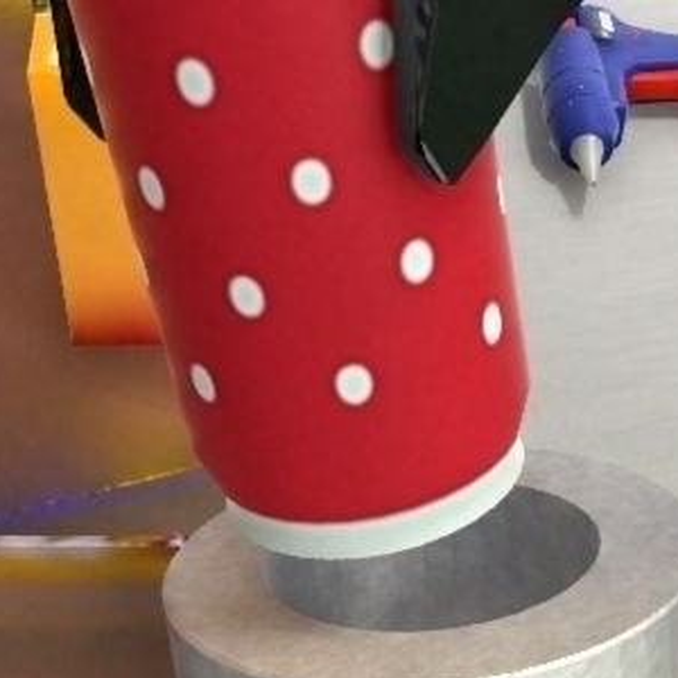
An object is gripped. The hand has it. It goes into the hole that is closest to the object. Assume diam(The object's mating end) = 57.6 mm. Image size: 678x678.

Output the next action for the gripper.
Swing the object's back end 4° right and 7° away from the camera, pivoting on its leading end. Shift the object 8.2 mm right and 2.8 mm towards the camera. Then slide it straight in.
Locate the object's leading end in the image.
(374,474)
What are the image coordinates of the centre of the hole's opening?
(431,549)
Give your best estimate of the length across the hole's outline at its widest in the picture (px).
338 px
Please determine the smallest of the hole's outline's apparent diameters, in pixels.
148 px
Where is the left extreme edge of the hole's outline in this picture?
(262,568)
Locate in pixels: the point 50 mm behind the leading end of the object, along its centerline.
(317,200)
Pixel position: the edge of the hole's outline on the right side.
(599,530)
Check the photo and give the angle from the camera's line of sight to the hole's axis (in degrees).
64°
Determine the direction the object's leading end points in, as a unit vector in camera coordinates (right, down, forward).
[0.17, 0.83, 0.53]
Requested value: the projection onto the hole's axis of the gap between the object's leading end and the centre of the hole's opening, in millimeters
14.0 mm
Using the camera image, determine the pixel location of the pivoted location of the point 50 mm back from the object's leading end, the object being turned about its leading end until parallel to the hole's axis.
(340,186)
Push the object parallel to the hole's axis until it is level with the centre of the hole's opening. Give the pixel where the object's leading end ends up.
(383,548)
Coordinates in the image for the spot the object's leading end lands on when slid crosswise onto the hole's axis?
(423,475)
